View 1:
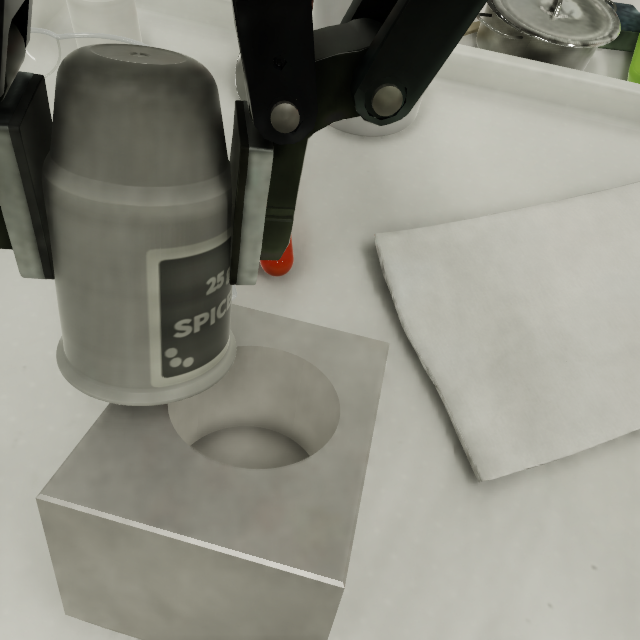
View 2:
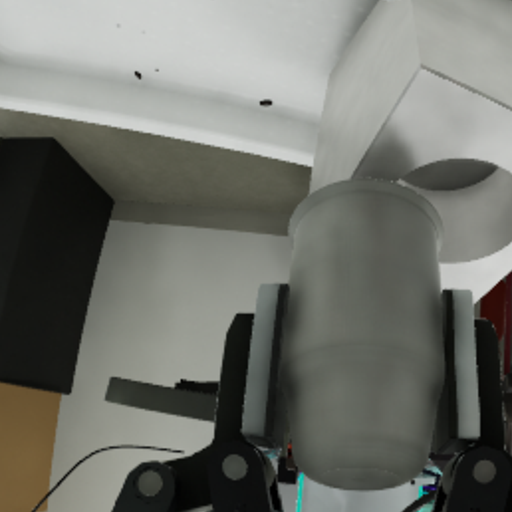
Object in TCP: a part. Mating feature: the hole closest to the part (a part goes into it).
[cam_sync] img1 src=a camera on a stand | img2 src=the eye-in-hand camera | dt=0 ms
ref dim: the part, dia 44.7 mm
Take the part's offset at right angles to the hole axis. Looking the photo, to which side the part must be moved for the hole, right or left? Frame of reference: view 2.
Right
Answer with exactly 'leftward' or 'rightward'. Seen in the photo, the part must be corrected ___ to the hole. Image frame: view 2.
rightward
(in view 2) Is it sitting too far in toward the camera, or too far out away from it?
Too far in toward the camera
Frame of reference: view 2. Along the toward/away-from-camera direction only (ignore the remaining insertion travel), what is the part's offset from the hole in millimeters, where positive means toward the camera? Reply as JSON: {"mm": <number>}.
{"mm": 9.1}
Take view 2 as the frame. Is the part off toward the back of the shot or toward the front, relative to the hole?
Toward the front
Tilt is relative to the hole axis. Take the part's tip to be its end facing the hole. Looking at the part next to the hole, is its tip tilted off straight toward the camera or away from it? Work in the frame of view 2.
Its tip is tilted off away from the camera.
